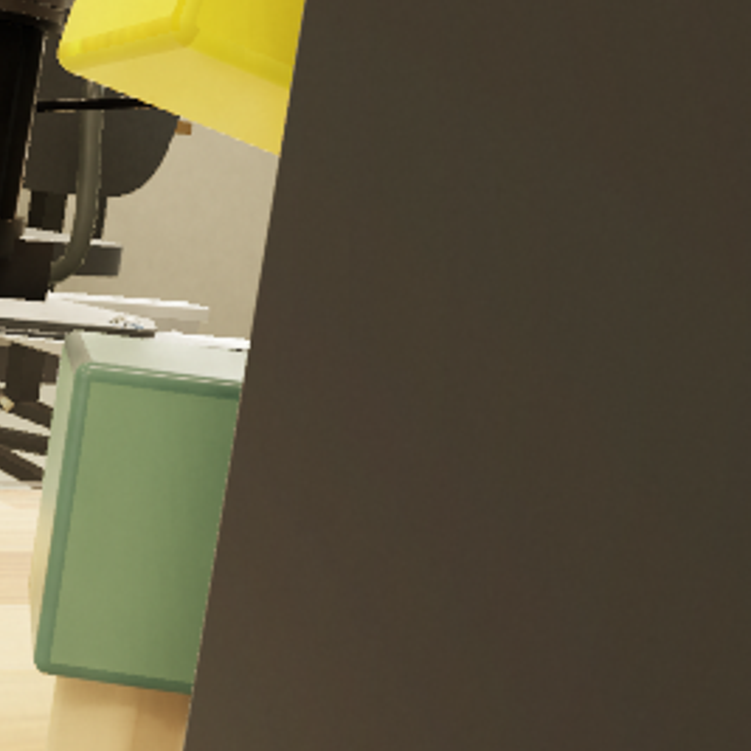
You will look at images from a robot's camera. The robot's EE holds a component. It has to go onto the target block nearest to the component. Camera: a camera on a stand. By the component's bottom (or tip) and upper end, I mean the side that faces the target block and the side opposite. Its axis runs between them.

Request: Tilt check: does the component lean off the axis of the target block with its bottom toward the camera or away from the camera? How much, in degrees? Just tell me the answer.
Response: toward, 10°
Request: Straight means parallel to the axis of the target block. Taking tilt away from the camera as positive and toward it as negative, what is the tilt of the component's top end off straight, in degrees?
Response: +10°
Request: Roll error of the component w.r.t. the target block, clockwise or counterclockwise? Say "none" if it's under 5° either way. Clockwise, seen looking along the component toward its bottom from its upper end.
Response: counterclockwise
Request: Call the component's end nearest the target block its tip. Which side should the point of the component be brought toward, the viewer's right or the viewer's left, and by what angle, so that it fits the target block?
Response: The viewer's right, 10°
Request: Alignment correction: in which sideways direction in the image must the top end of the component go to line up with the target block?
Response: Left
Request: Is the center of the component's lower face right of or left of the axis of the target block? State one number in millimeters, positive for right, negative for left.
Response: 12.3
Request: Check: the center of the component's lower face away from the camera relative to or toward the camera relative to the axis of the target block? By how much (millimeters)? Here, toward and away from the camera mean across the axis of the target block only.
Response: Hard to tell from this view: somewhere between 5.0 mm toward and 6.0 mm away. A closer look or another angle would help.
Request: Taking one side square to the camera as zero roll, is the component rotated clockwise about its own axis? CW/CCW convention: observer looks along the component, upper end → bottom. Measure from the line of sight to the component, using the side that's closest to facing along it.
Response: no
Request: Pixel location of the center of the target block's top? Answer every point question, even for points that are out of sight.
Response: [220, 362]
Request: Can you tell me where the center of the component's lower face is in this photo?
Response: [387, 169]
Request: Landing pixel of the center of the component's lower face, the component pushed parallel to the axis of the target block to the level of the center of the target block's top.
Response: [350, 381]
